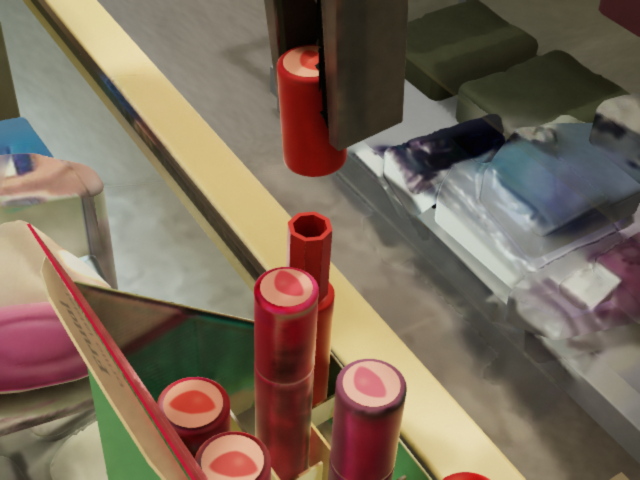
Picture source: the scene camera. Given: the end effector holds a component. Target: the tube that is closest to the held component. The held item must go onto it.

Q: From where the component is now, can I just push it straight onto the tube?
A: No. Tilt the component's rear end 4° right, pivoting on its lower end. Then slide it straight on.
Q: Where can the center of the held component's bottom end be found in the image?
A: (315, 157)
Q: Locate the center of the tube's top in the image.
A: (310, 226)
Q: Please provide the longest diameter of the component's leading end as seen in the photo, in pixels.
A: 63 px
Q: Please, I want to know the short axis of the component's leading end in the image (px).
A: 39 px
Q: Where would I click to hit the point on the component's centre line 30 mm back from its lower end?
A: (310, 61)
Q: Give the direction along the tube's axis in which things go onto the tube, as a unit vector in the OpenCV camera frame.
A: [-0.04, 0.73, 0.68]
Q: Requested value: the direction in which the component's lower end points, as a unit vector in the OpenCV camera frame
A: [0.03, 0.73, 0.69]
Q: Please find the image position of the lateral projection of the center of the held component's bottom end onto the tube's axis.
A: (313, 156)
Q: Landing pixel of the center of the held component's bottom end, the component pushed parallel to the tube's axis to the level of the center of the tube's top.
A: (311, 227)
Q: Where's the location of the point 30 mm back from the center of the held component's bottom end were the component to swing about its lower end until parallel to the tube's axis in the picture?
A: (319, 61)
